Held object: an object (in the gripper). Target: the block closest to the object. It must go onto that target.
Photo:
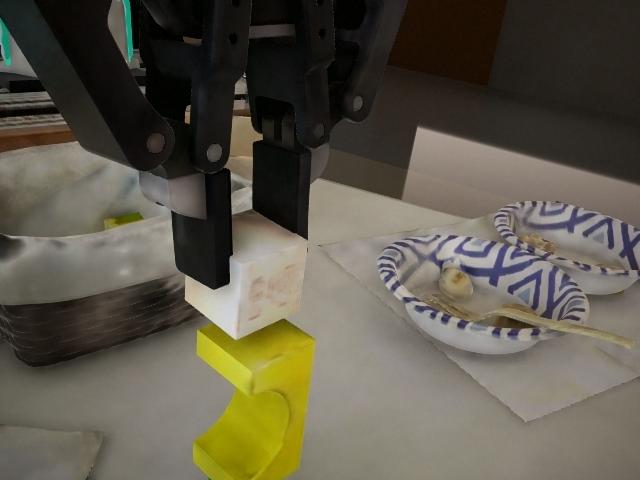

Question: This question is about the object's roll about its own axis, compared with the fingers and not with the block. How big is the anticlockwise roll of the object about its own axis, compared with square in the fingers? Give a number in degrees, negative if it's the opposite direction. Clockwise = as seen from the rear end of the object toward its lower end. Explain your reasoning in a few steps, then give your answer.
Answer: Across its lower end, its midline runs from (208, 319) to (272, 293)
Square in the fingers, that would run from (209, 320) to (272, 292)
So it's rolled about 1° clockwise
Answer: -1
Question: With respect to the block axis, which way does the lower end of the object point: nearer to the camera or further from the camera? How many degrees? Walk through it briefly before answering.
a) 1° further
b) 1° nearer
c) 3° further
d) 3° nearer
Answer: Lower end at (242, 305)
20 mm back along its center line: (246, 256)
If it were straight, that would be at (245, 254)
The difference has a component of 1.2 px nearer to the camera
At about 1.39 px/mm, that's 1.2 / 1.39 = 0.9 mm
Its rear end leans asin(0.9 / 20) = 3° that way, so its lower end points further from the camera
Answer: c
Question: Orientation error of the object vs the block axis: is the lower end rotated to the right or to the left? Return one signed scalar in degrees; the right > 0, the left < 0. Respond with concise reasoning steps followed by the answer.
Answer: Lower end at (242, 305)
20 mm back along its center line: (246, 256)
If it were straight, that would be at (245, 254)
The difference has a component of 0.8 px to the right
At about 3.03 px/mm, that's 0.8 / 3.03 = 0.3 mm
Its rear end leans asin(0.3 / 20) = 1° that way, so its lower end points to the left
Answer: -1
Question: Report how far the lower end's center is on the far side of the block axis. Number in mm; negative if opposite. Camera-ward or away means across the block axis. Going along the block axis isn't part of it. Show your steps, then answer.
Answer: Lower end at (242, 305), block at (256, 334)
Gap along the axis ≈ 7.7 mm
Pushed straight on, it lands at (240, 324)
Its miss has a component of 8.9 px further from the camera
Scale that way ≈ 1.62 px/mm
Offset = 8.9 / 1.62 = 5.5 mm
Answer: 5.5
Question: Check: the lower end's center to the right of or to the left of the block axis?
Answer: left
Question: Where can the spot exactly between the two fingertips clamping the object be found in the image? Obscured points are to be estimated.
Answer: (245, 264)
